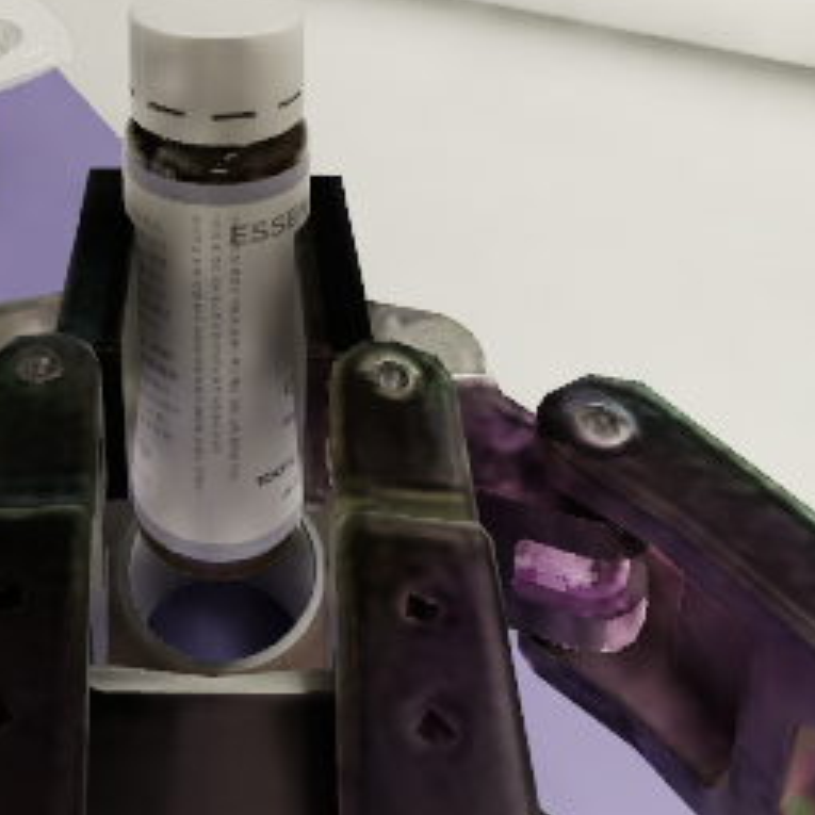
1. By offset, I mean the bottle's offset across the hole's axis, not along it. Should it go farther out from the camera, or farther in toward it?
Farther in toward the camera, 1.7 mm.
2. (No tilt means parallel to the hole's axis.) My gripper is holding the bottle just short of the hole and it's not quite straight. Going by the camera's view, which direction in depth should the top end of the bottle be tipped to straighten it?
Toward the camera
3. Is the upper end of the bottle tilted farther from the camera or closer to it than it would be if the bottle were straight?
farther
